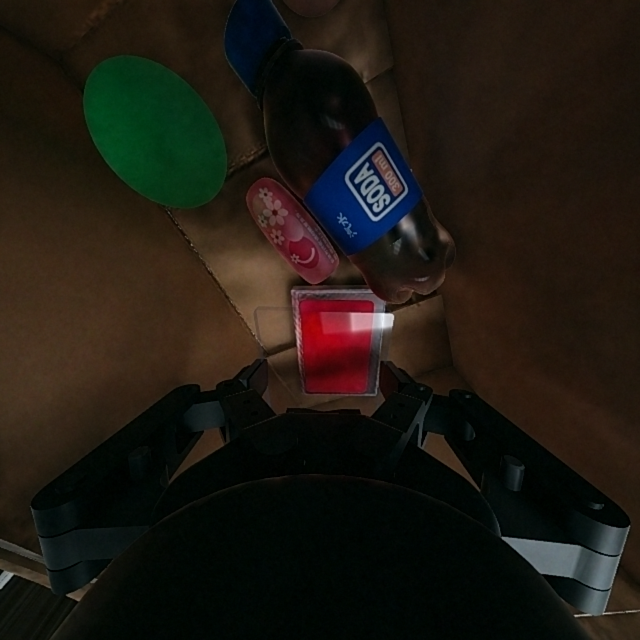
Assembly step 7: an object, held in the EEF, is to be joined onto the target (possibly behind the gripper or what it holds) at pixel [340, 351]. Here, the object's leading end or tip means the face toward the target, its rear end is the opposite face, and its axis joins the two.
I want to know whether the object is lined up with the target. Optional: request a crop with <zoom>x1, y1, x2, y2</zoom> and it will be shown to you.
<zoom>200, 230, 490, 520</zoom>
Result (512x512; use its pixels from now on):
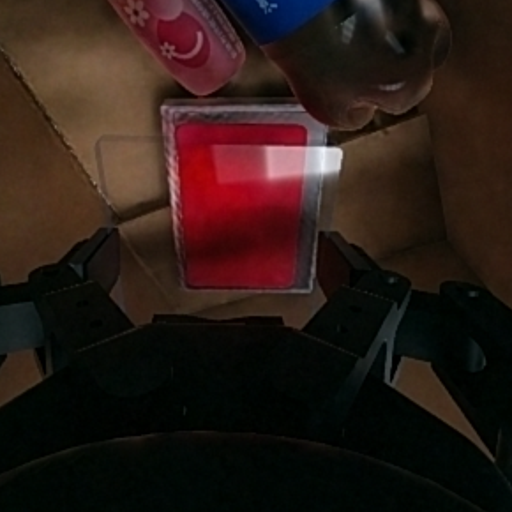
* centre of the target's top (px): [247, 214]
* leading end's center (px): [219, 275]
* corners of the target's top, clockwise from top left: [168, 113], [332, 111], [308, 291], [184, 291]
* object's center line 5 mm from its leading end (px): [219, 284]
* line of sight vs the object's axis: 46°
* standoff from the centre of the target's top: 52.1 mm
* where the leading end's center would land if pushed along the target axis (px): [220, 203]
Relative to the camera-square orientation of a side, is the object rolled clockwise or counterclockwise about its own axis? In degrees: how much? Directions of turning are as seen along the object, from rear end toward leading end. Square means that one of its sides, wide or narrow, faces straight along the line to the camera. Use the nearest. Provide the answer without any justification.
clockwise, 1°
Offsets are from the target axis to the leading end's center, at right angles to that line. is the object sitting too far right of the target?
no
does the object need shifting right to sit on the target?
yes
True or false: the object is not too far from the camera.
True
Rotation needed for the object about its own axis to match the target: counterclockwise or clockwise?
counterclockwise
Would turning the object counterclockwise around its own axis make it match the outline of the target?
yes
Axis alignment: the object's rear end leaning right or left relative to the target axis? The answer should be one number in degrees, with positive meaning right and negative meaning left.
0
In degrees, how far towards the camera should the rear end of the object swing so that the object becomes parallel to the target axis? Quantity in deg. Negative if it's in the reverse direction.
0
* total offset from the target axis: 16.5 mm
